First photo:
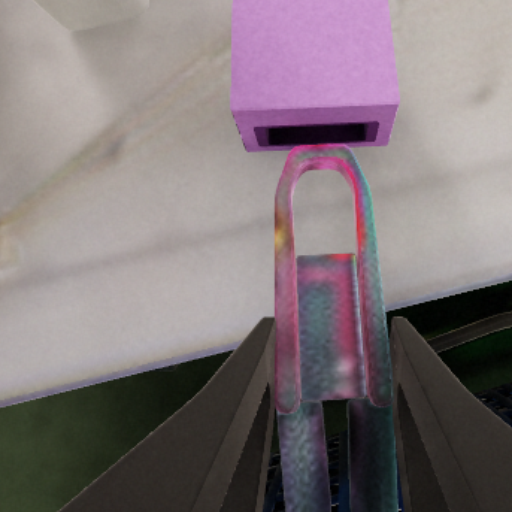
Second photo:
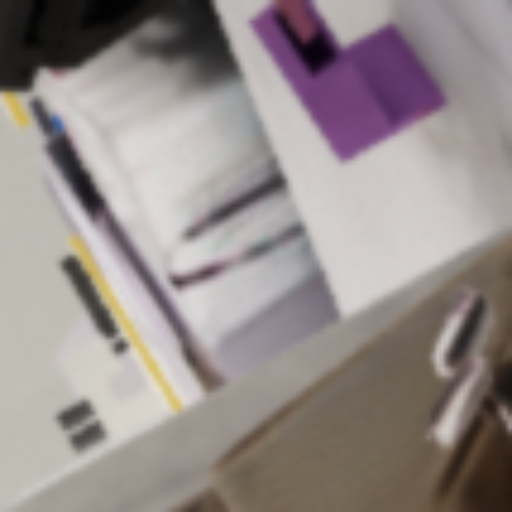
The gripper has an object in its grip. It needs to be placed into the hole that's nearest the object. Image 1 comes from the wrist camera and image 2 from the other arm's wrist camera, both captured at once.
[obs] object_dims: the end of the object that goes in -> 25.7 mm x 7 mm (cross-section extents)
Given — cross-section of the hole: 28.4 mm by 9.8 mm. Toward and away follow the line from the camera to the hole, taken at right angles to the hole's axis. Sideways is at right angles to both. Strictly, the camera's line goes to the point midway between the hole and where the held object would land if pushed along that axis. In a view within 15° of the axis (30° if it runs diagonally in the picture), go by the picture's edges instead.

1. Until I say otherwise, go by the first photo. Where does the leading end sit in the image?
x=320, y=149
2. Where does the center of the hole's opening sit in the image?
x=317, y=134
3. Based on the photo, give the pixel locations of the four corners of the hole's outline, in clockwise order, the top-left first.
x=264, y=128, x=368, y=123, x=365, y=140, x=268, y=145
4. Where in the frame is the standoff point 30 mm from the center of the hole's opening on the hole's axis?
x=322, y=236
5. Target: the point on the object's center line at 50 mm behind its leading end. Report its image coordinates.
x=330, y=330
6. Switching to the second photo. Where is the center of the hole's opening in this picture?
x=304, y=36
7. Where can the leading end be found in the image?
x=303, y=24
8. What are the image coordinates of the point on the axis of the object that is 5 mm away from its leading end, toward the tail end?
x=296, y=15
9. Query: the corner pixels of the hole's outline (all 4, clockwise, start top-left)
x=276, y=18, x=298, y=1, x=333, y=54, x=311, y=71
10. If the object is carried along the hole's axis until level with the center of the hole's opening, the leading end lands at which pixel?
x=307, y=31
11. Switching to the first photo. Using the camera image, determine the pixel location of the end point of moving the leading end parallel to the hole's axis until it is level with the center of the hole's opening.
x=319, y=137
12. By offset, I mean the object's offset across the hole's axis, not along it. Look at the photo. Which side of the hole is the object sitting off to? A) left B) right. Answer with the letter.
B
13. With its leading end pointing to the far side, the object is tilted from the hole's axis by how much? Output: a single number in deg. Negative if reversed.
+0.4
